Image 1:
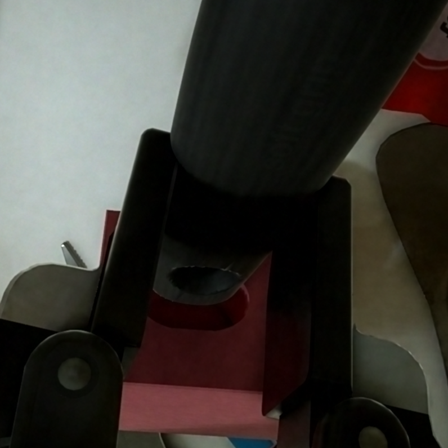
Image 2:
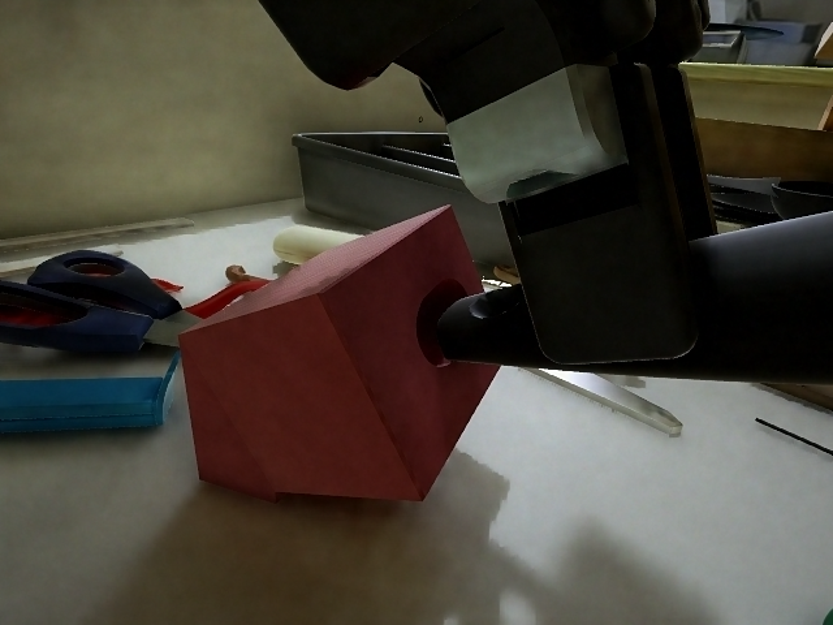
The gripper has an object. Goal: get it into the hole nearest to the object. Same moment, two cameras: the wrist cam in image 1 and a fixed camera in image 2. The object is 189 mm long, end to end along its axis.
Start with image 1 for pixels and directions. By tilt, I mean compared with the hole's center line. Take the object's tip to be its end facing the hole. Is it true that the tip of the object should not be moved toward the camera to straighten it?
Yes
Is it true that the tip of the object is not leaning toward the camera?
No
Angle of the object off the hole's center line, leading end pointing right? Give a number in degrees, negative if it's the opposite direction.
-6
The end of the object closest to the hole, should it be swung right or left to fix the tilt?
It should be swung right.
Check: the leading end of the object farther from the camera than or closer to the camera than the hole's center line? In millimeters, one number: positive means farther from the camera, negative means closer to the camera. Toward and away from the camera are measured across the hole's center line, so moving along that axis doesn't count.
+2
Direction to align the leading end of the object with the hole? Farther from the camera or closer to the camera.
Closer
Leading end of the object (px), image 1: (190, 285)
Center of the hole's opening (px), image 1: (194, 296)
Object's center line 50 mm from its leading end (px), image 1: (253, 146)
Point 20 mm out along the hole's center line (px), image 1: (204, 256)
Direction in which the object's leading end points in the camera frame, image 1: [-0.19, 0.54, 0.82]
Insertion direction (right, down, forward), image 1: [-0.09, 0.52, 0.85]
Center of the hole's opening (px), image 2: (446, 320)
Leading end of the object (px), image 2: (454, 327)
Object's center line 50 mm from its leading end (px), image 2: (719, 304)
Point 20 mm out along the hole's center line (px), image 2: (532, 303)
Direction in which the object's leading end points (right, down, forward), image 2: [-0.77, 0.09, 0.64]
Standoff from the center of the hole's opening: 1 mm
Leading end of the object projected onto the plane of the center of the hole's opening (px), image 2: (452, 327)
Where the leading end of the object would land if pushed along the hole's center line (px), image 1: (190, 286)
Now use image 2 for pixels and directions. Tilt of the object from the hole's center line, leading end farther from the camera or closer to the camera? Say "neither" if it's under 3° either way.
Farther
